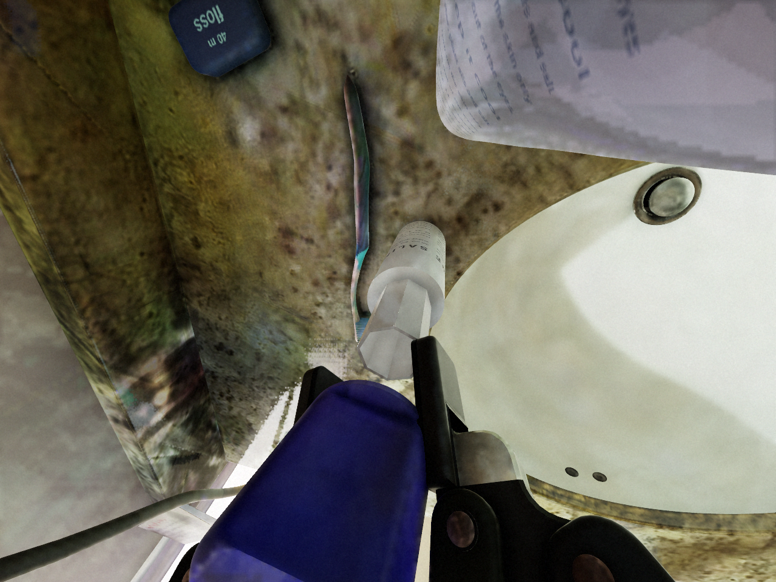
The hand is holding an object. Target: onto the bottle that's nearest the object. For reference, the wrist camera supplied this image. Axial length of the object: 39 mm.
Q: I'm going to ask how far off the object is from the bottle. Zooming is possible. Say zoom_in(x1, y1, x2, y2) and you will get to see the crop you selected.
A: zoom_in(160, 202, 540, 582)
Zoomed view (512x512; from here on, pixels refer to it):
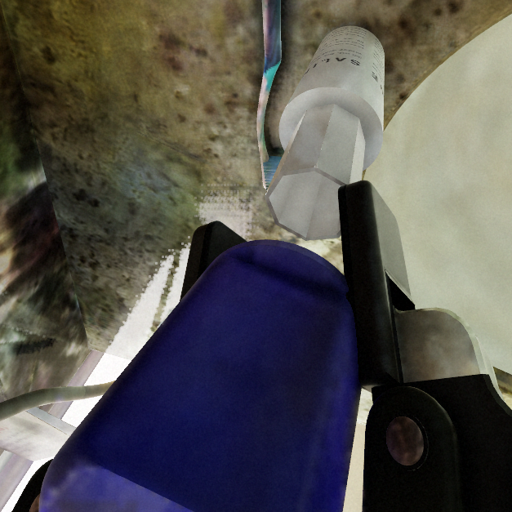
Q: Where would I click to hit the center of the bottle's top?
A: (310, 206)
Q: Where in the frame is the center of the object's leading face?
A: (279, 320)
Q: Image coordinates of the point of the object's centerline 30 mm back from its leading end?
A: (203, 489)
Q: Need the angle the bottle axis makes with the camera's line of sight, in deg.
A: 41°
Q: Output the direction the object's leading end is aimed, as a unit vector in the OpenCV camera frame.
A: [0.24, -0.21, 0.95]
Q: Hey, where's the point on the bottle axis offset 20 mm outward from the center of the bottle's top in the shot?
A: (292, 269)
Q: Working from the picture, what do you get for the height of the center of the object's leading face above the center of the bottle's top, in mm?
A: 27.2 mm
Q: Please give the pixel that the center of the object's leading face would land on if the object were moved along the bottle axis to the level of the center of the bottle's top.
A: (305, 225)
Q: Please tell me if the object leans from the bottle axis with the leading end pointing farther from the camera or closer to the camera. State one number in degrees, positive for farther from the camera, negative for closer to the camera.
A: +13
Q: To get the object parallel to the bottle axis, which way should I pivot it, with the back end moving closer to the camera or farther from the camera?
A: Farther
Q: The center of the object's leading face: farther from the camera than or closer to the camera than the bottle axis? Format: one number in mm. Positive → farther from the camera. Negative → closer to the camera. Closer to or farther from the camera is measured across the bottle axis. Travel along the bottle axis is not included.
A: +6.6
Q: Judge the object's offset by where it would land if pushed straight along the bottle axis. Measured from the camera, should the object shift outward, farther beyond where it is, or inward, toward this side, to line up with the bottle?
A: Inward
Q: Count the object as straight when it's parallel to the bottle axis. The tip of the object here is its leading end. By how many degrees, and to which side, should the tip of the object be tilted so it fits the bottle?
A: 7° to the left
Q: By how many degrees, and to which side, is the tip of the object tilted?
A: 7° to the right
